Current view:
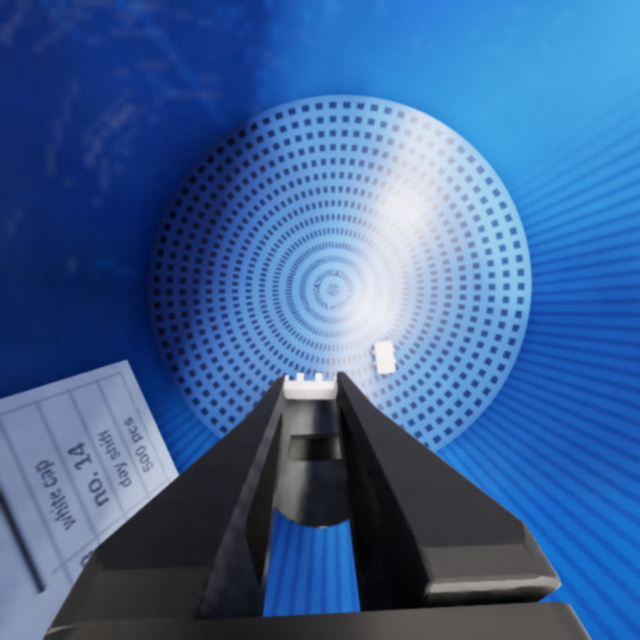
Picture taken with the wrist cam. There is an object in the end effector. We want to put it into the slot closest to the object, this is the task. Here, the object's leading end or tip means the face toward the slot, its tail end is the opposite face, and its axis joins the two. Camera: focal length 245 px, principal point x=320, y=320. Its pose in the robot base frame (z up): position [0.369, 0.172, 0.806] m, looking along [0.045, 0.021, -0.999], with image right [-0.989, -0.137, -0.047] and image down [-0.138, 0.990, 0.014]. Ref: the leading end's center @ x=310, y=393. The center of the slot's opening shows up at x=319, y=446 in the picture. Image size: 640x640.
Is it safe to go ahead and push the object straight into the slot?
No. Turn the object 3° anticlockwise, as seen from its tail end. Move the object 6.8 mm to the right and 20.4 mm nearer to the camera. Then slide it straight in.
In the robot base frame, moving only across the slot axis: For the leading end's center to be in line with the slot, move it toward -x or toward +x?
-x
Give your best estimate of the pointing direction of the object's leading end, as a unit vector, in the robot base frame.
[-0.01, 0.62, -0.79]
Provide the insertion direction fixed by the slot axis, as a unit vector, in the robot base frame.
[0.00, 0.63, -0.77]
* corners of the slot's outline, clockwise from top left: x=288, y=435, x=347, y=432, x=351, y=458, x=288, y=461
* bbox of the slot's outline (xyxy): [288, 432, 351, 461]
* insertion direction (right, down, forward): [-0.05, 0.62, 0.79]
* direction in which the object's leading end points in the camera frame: [-0.03, 0.60, 0.80]
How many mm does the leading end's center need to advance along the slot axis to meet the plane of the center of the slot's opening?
Can't tell exactly when looking along the axis: about 0 to 13 mm. A look from the side would help.
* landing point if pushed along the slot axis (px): x=310, y=400
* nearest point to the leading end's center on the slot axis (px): x=320, y=441
